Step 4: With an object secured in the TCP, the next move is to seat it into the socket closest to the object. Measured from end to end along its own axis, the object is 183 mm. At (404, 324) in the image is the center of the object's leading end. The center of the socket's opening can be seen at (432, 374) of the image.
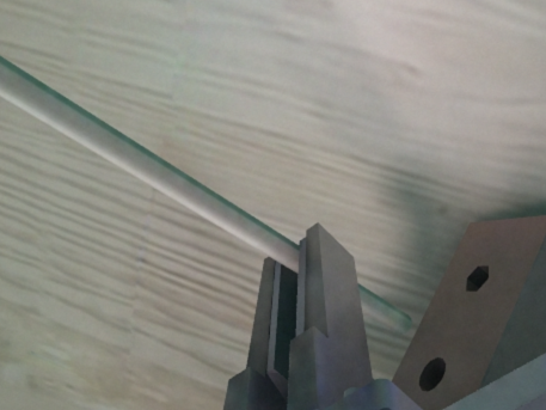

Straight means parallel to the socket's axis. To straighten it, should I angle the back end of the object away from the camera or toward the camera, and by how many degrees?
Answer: Away from the camera, 23 degrees

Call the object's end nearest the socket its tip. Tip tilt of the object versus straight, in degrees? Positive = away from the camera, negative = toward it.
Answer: +23°

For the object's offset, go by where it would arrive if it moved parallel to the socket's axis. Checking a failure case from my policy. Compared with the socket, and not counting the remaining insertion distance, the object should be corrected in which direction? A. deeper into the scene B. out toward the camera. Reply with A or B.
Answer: B

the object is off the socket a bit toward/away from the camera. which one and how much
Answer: away, 8.6 mm

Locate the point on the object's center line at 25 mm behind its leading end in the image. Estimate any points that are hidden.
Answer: (357, 296)

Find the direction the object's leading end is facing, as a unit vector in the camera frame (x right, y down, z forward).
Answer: [0.60, 0.50, 0.62]

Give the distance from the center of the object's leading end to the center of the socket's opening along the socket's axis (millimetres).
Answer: 12.2

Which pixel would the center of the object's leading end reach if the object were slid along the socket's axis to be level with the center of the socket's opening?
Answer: (432, 346)
